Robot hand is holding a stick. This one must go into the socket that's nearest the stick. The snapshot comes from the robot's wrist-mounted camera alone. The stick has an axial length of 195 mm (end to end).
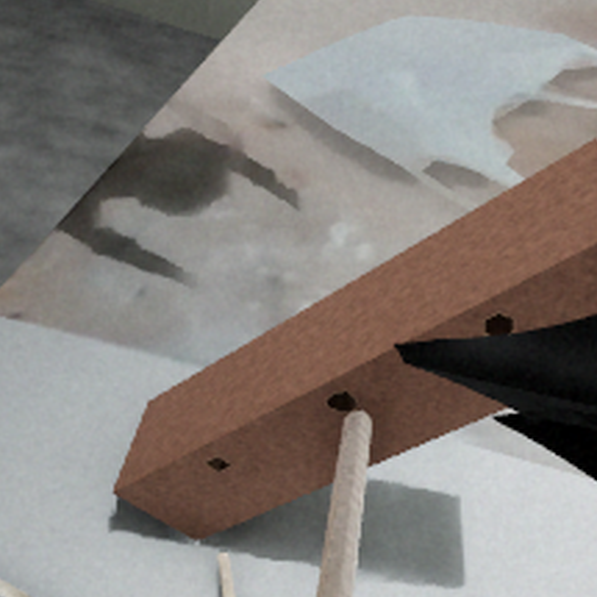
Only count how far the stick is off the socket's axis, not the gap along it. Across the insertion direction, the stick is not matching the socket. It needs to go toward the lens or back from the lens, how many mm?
Toward the lens, 2.2 mm.
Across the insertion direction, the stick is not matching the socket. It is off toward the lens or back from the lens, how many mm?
Back from the lens, 2.2 mm.
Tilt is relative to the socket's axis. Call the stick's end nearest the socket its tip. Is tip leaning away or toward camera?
away
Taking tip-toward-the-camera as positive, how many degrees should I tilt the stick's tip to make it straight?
8 degrees
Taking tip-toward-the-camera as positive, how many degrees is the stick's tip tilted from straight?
-8 degrees
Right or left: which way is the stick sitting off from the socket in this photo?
right
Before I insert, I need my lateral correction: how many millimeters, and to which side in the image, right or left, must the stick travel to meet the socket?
4.5 mm, left
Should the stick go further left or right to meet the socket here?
left
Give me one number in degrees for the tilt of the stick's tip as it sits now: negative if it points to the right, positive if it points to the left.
-2°
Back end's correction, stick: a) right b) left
a
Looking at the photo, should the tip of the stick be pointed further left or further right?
It should be pointed further left.
